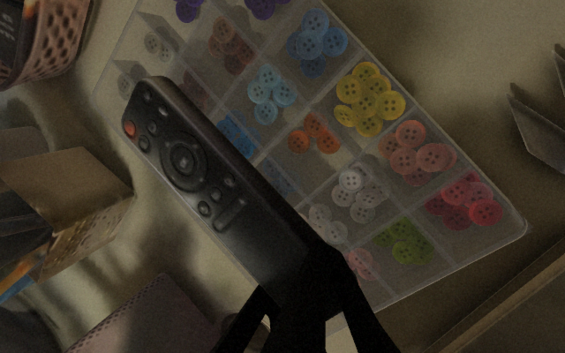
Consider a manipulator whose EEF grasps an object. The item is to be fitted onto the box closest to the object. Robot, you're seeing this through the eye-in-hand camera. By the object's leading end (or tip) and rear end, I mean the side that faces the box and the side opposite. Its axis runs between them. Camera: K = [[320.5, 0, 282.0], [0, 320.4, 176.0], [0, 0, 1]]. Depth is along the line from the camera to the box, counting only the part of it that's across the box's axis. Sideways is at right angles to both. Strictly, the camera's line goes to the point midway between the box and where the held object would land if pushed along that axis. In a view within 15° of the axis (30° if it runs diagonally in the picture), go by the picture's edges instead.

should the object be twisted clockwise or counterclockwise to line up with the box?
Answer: clockwise

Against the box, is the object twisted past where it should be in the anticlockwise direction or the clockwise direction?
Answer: anticlockwise

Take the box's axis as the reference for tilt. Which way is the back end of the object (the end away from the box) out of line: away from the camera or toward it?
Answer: Away from the camera

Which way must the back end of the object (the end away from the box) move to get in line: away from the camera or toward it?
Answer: Toward it

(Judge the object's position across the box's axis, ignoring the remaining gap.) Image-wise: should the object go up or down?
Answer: Up

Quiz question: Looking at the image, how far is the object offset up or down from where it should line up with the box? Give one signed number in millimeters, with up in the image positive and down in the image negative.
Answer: -12.5 mm

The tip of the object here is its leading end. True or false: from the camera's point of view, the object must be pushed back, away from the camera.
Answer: False

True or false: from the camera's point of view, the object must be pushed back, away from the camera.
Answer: False

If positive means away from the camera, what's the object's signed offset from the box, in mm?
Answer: +21.5 mm
